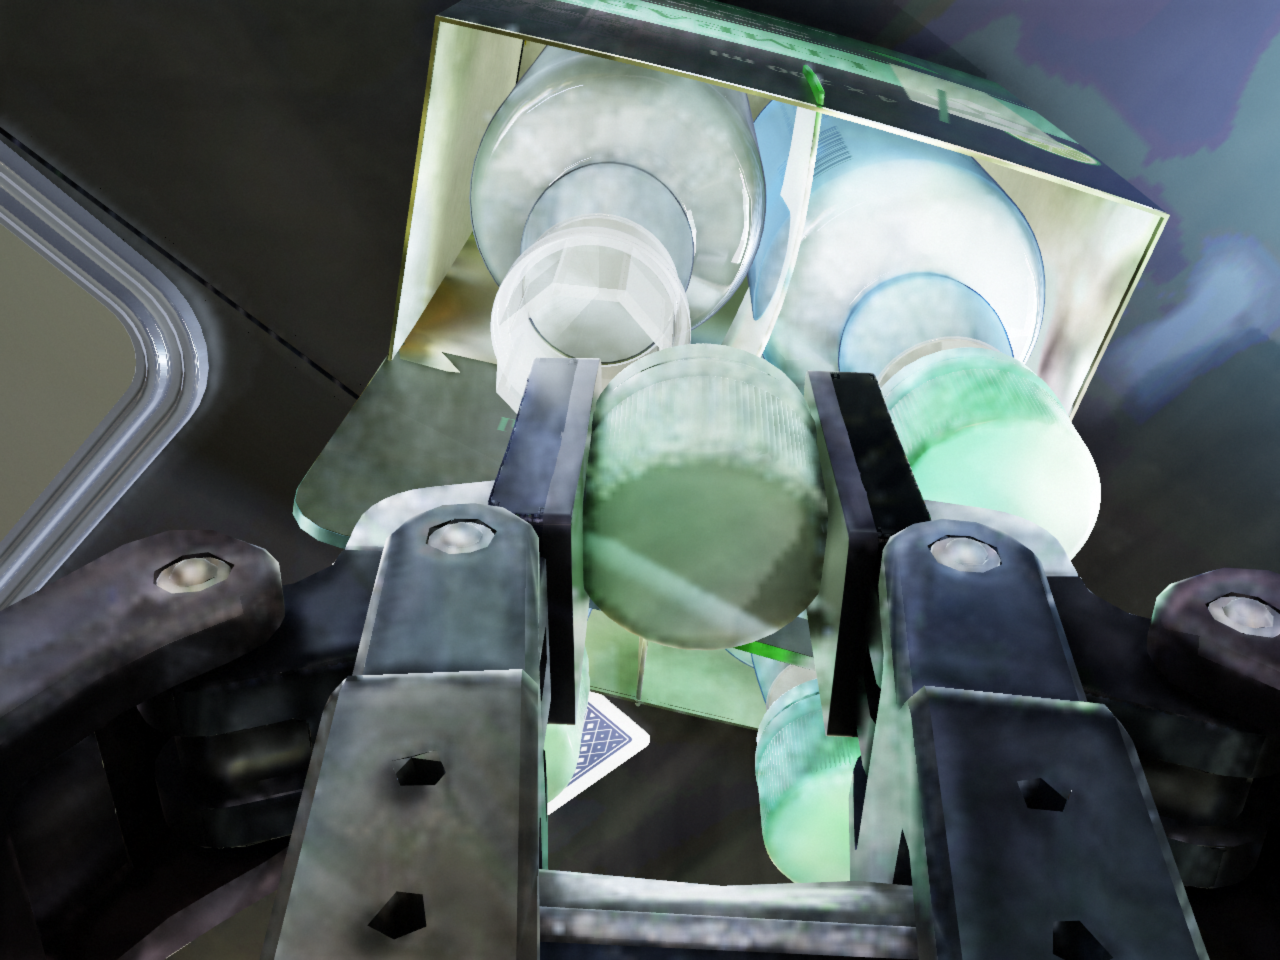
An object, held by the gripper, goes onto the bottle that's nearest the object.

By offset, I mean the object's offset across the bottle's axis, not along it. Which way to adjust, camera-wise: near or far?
Near.

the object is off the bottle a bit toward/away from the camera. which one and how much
away, 4.7 mm

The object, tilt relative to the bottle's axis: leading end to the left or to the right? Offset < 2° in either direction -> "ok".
ok

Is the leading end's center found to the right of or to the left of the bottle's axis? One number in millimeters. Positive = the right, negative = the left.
13.7

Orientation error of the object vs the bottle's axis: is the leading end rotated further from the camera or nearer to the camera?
Nearer

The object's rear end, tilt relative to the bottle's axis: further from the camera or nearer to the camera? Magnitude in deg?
Further, 5°

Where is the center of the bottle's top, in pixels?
(583, 368)

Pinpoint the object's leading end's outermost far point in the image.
(688, 536)

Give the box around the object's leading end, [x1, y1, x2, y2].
[586, 343, 815, 536]

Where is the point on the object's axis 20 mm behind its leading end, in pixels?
(702, 557)

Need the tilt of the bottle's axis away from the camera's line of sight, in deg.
24°

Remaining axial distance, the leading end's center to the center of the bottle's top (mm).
6.9 mm

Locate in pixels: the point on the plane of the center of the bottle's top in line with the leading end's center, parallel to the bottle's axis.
(699, 417)
